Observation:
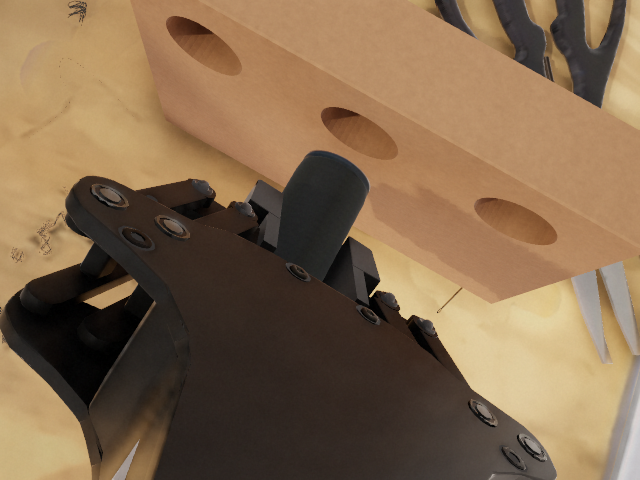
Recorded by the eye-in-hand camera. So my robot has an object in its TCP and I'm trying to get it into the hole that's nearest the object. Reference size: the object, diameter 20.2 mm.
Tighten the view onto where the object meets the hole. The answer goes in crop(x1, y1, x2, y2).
crop(240, 70, 480, 310)
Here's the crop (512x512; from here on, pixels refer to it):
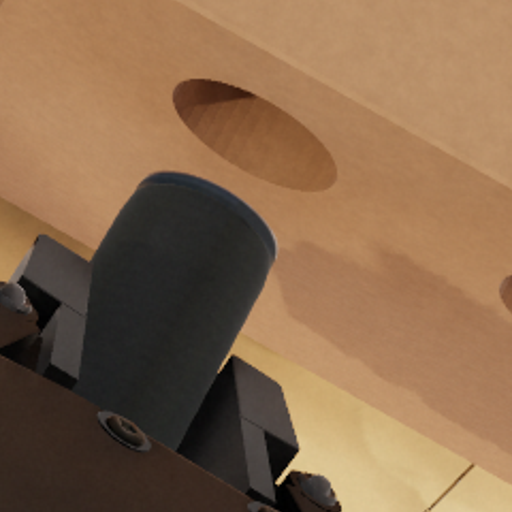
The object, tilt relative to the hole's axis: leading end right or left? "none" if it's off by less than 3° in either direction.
none
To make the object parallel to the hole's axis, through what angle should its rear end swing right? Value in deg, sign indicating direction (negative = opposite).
0
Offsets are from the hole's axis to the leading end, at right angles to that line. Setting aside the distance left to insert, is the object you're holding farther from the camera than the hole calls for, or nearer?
Farther
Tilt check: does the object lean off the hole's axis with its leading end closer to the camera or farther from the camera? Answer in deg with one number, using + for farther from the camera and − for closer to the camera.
8
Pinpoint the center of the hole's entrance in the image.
(253, 137)
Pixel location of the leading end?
(208, 220)
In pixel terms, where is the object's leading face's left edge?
(139, 181)
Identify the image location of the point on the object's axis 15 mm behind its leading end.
(153, 317)
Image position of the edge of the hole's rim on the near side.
(273, 103)
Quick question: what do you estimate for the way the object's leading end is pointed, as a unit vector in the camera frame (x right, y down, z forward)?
[0.45, -0.82, 0.36]
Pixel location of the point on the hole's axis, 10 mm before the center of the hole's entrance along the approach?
(216, 202)
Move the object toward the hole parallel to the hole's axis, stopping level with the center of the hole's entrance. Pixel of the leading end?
(251, 144)
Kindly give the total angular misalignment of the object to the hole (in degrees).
8
